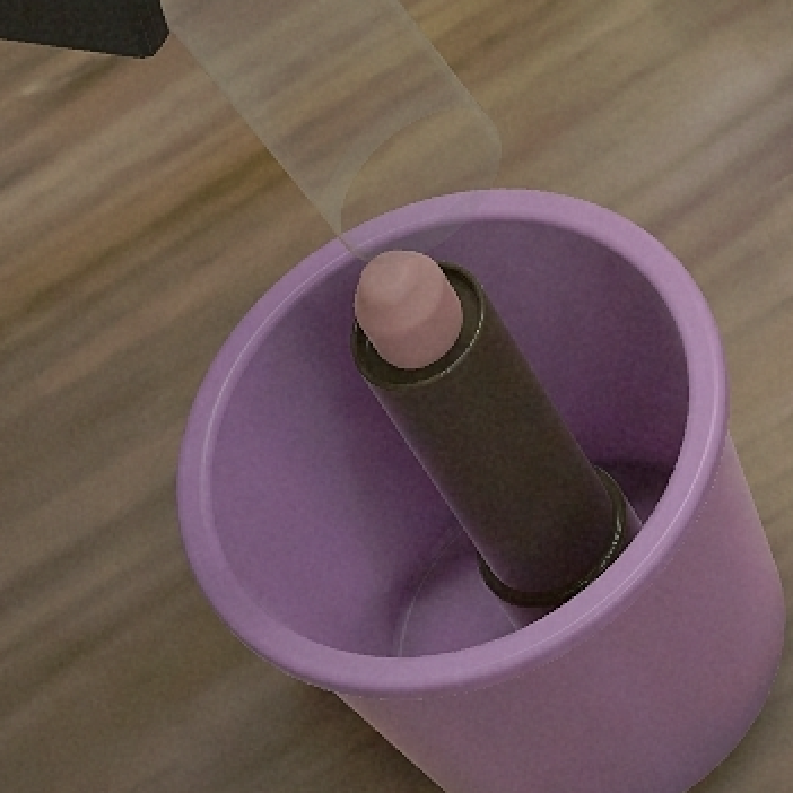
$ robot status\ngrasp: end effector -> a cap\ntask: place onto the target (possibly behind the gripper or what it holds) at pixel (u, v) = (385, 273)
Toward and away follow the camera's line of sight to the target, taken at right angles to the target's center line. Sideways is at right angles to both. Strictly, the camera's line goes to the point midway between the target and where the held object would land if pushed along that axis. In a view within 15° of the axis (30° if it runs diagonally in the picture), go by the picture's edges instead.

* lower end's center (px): (420, 185)
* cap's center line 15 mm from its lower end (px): (346, 94)
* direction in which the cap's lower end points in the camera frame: [0.45, 0.59, 0.67]
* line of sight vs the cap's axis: 52 deg
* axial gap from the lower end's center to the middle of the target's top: 7 mm
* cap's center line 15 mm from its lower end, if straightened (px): (369, 104)
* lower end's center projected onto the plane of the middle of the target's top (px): (442, 219)

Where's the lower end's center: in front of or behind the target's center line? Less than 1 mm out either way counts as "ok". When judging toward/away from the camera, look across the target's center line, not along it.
behind

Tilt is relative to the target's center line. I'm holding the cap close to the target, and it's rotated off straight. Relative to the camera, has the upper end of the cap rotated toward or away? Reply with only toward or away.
away

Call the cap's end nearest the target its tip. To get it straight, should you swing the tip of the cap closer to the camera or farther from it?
farther

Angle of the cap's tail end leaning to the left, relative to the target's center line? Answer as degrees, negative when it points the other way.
5

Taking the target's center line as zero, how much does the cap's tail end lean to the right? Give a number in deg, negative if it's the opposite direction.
-5
